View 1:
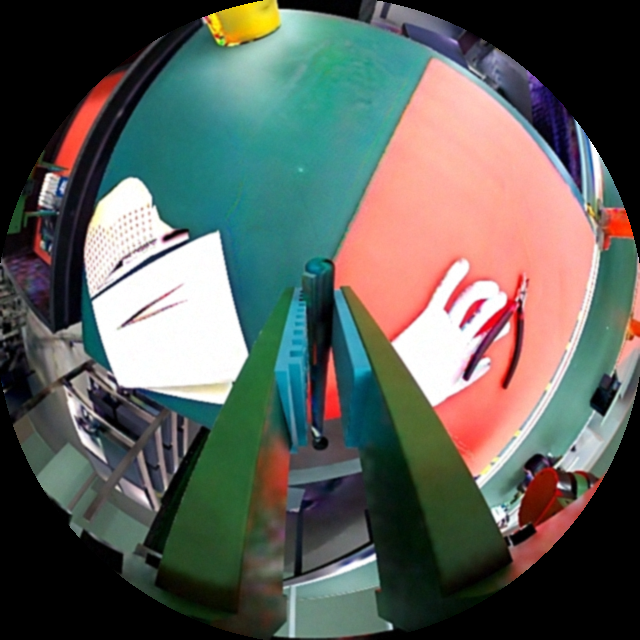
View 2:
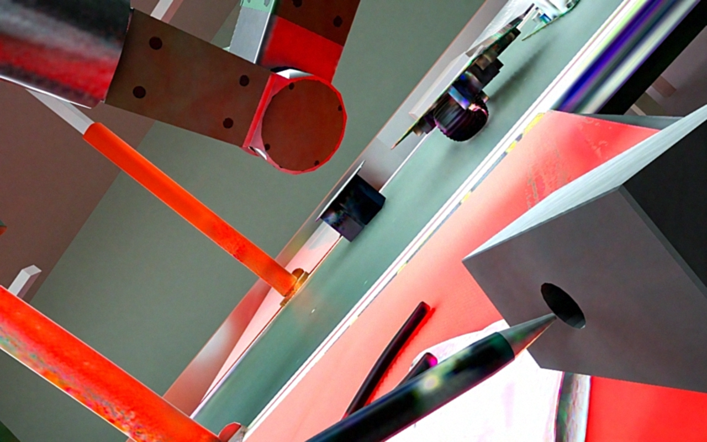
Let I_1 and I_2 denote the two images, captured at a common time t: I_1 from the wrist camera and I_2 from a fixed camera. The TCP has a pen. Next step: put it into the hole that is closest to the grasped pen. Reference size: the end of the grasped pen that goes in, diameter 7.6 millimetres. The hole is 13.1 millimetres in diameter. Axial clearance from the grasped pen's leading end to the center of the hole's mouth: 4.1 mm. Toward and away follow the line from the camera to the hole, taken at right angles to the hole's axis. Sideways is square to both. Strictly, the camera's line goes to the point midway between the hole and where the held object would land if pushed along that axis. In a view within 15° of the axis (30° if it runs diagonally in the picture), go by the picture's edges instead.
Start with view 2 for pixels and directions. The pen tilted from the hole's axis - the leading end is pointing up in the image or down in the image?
Down
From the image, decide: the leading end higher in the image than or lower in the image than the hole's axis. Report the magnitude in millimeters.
0.7 mm lower
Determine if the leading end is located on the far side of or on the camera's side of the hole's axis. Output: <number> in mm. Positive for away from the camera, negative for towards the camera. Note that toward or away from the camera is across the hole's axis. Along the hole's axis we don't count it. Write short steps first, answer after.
View 2: leading end at (554, 316), hole at (562, 305)
View 1: leading end at (317, 441), hole at (320, 443)
Let g be the gap along the axis, d the offset away from view 2's camera, and s the offset downward in view 2
s ≈ 0.7 mm
In view 2 it looks 3.0 mm out along the axis: 0.91 g + 0.41 d = 3.0
In view 1 it looks -1.9 mm across the axis (right is positive): 0.9 d - 0.44 s = -1.9
Solving: g = 4.1 mm, d = -1.8 mm
=> -1.8
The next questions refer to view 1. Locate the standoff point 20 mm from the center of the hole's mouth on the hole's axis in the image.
(319, 431)
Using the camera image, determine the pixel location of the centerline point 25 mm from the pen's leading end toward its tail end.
(317, 429)
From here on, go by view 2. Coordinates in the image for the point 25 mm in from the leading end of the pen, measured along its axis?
(463, 370)
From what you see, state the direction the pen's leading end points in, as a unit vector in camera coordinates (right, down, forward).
[0.88, -0.44, 0.19]
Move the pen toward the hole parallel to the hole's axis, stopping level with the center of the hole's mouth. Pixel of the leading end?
(567, 305)
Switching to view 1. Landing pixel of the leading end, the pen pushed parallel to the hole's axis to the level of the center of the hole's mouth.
(317, 443)
